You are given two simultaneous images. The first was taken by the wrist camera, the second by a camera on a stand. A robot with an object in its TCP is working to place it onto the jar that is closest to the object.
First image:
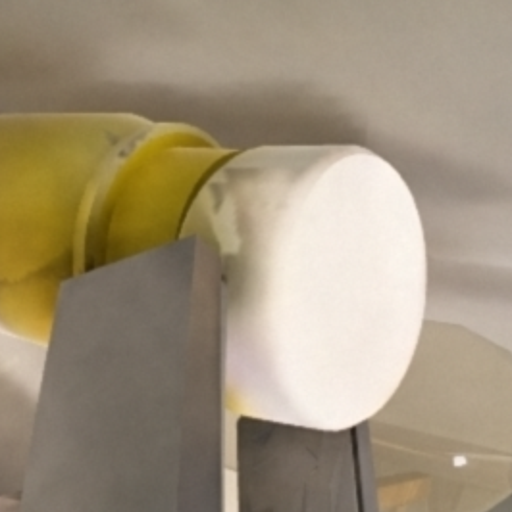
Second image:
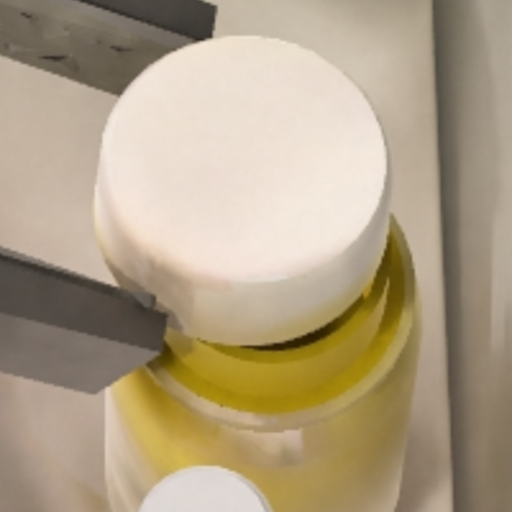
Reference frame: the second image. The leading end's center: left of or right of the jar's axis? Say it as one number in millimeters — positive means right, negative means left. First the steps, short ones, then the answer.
Leading end at [240, 219], jar at [270, 249]
Gap along the axis ≈ 5.2 mm
Pushed straight on, it lands at [239, 237]
Its miss has a component of 32.1 px left
Scale that way ≈ 9.33 px/mm
Offset = 32.1 / 9.33 = 3.4 mm
So: -3.4
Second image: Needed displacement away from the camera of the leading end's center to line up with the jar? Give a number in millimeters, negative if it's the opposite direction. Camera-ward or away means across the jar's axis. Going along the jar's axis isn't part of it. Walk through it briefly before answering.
The second image: leading end at [240, 219], jar at [270, 249]
The first image: leading end at [262, 281], jar at [241, 255]
Let g be the gap along the axis, d the offset away from the second image's camera, and s the offset to the right in the second image
s ≈ -3.4 mm
In the second image it looks 3.0 mm out along the axis: 0.36 g + 0.93 d + 0.01 s = 3.0
In the first image it looks 2.9 mm out along the axis: 0.81 g - 0.54 d + 0.22 s = 2.9
Solving: g = 5.3 mm, d = 1.2 mm
So: -1.2
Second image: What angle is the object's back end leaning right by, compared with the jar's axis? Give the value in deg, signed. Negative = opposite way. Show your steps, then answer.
Leading end at [240, 219]
10 mm back along its center line: [246, 176]
If it were straight, that would be at [243, 184]
The difference has a component of 2.3 px right
At about 9.52 px/mm, that's 2.3 / 9.52 = 0.2 mm
Its back end leans asin(0.2 / 10) = 1° that way, so its leading end points left
So: 1
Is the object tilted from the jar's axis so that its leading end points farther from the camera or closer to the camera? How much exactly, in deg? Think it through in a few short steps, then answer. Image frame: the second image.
Leading end at [240, 219]
10 mm back along its center line: [246, 176]
If it were straight, that would be at [243, 184]
The difference has a component of 8.9 px farther from the camera
At about 8.84 px/mm, that's 8.9 / 8.84 = 1.0 mm
Its back end leans asin(1.0 / 10) = 6° that way, so its leading end points closer to the camera
So: Closer, 6°
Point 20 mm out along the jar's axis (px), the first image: [388, 274]
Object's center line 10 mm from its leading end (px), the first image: [334, 287]
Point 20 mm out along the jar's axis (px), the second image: [276, 180]
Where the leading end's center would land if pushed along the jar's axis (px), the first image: [227, 275]
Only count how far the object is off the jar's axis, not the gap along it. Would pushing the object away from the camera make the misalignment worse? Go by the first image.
No
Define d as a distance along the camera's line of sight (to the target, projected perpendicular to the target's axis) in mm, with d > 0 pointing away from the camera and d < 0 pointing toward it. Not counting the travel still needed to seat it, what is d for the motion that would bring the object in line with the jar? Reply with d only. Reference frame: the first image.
2.4
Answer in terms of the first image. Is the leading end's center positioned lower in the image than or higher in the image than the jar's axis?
Lower
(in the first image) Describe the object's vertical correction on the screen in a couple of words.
Move it up
